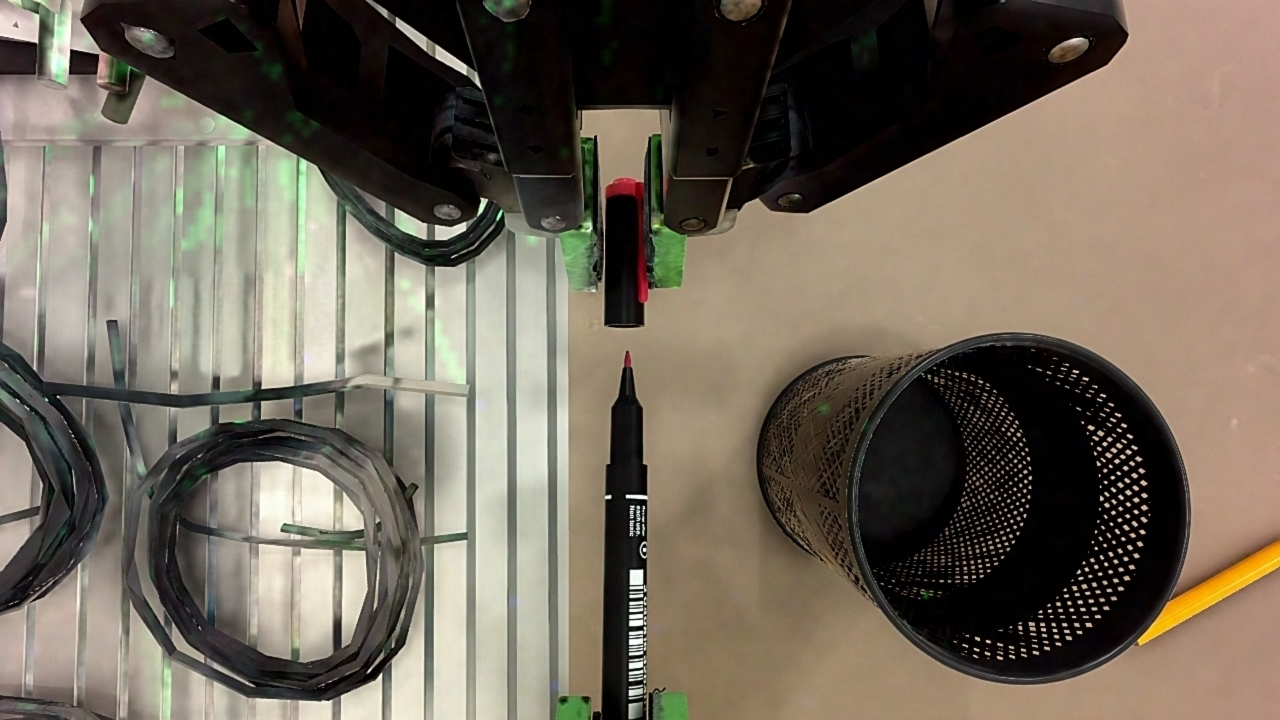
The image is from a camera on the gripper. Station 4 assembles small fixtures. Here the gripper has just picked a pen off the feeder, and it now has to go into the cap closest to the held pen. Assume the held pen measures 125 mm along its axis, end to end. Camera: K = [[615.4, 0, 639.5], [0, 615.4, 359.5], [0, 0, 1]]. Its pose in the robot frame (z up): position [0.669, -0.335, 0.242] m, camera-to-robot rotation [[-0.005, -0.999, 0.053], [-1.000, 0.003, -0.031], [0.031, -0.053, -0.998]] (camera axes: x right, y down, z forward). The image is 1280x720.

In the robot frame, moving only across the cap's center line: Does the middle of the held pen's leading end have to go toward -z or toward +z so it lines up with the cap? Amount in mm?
Can't tell exactly from this view: somewhere between 4.0 mm -z and 8.0 mm +z. A closer look or another angle would help.
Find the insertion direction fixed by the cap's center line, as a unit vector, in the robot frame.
[1.00, -0.01, 0.01]
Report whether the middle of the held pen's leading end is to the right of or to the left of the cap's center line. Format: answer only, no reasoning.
Right
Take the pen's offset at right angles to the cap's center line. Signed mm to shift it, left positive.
0.9 mm
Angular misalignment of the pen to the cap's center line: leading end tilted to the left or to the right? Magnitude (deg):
0.5° right
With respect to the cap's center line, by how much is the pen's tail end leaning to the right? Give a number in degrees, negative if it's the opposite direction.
-0.5
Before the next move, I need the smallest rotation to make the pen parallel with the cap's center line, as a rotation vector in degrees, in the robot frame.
[0, -14, 1]
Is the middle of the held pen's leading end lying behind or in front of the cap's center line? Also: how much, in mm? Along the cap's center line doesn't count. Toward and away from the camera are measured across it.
Can't tell exactly from this view: somewhere between 4.0 mm in front and 7.0 mm behind. I'd look again from closer, or from another side.
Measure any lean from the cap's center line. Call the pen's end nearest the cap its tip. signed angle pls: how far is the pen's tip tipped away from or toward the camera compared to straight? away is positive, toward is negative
+13.9°
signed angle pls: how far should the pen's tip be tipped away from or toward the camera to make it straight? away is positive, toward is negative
-13.9°
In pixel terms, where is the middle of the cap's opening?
(624, 326)
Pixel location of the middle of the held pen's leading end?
(627, 350)
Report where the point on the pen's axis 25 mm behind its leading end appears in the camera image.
(626, 442)
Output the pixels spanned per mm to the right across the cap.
3.8
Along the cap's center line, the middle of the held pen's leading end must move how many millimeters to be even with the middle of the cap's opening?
6.1 mm
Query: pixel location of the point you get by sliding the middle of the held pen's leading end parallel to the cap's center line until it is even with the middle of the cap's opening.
(627, 327)
